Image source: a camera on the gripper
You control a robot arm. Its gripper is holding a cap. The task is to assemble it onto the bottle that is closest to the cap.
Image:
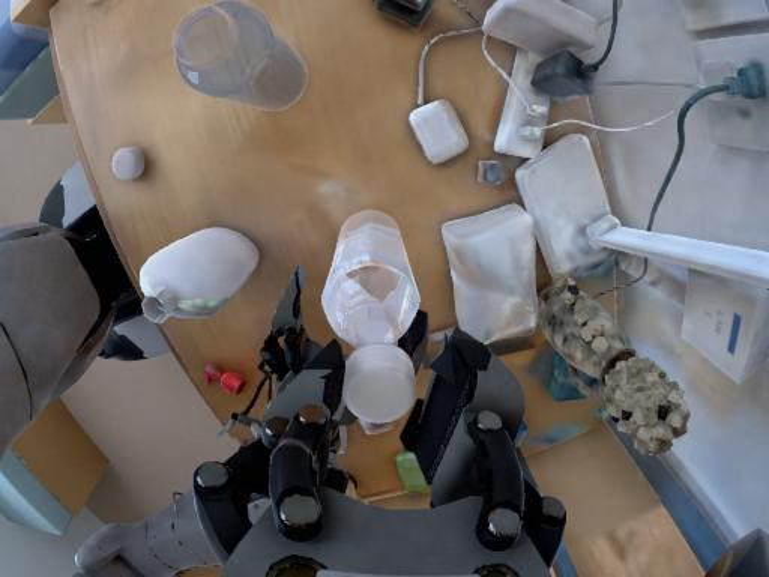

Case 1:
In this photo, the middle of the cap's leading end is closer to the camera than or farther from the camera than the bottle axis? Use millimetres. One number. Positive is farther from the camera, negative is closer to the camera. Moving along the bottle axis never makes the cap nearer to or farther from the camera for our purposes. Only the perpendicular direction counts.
-3.1
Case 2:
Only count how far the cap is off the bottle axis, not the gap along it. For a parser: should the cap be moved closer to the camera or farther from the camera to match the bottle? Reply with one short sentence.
It should be moved farther from the camera.
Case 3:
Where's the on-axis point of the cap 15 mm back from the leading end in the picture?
(379, 392)
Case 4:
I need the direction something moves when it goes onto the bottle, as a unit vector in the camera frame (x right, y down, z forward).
[-0.04, -0.38, 0.92]
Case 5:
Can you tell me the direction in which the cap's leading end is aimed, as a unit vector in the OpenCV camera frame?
[-0.03, -0.30, 0.95]
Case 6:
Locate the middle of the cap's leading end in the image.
(378, 373)
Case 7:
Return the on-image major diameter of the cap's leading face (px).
70 px
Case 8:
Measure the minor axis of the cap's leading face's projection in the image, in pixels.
60 px
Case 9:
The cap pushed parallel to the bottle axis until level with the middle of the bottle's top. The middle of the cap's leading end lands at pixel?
(376, 332)
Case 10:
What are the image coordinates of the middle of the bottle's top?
(376, 337)
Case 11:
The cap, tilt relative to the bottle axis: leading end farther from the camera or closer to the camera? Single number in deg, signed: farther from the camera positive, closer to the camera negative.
5.1
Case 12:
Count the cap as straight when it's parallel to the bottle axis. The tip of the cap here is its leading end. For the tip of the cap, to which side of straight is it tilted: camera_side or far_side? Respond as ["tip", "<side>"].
["tip", "far_side"]
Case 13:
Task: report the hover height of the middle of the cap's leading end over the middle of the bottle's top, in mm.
35.3 mm
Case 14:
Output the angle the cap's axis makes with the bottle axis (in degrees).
5.1 degrees
